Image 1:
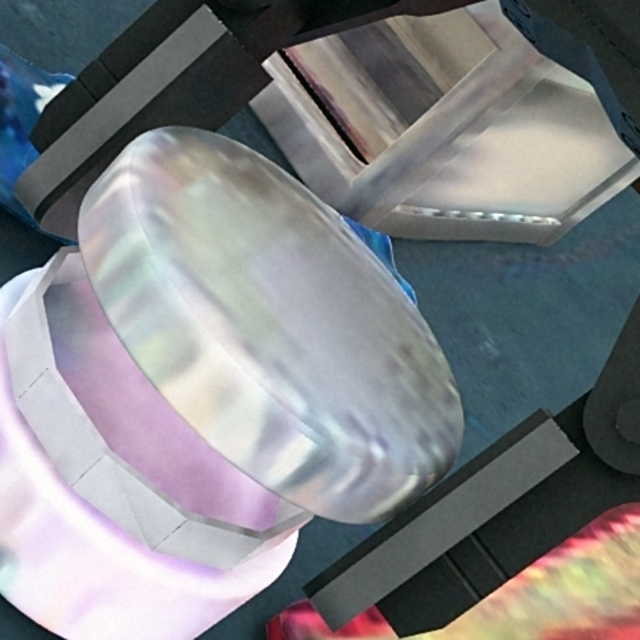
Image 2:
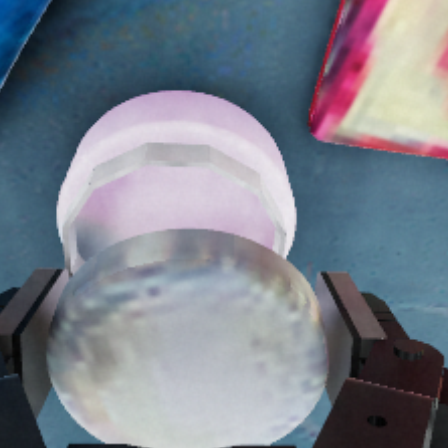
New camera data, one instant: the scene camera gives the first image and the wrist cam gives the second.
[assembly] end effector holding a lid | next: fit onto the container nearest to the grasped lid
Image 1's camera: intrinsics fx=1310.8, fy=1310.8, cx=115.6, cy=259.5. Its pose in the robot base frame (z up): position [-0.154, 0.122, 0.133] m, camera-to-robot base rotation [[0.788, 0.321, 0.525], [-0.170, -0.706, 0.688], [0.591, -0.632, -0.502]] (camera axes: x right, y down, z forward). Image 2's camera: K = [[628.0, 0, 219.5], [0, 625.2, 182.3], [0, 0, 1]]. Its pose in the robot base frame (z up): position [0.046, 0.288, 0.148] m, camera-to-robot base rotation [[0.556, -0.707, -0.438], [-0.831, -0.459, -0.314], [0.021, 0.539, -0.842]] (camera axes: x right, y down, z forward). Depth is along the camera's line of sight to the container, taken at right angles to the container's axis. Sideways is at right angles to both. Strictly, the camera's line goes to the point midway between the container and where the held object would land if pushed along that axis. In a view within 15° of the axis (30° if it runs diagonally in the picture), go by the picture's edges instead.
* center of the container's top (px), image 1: (186, 379)
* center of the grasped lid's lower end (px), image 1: (254, 334)
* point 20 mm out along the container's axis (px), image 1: (274, 295)
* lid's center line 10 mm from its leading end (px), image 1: (304, 287)
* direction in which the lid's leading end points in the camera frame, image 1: [-0.61, 0.64, 0.46]
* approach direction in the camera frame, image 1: [-0.59, 0.63, 0.50]
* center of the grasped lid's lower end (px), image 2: (189, 338)
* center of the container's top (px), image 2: (174, 254)
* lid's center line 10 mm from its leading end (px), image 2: (188, 372)
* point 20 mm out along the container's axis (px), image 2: (170, 313)
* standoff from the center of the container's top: 19 mm
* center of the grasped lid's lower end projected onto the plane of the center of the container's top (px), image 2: (191, 282)
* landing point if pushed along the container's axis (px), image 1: (169, 413)

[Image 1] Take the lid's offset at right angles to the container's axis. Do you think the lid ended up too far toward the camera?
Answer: Yes

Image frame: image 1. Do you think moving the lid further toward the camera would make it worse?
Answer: Yes

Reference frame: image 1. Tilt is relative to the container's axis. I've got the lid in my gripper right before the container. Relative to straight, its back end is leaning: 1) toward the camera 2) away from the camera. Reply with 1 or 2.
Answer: 2
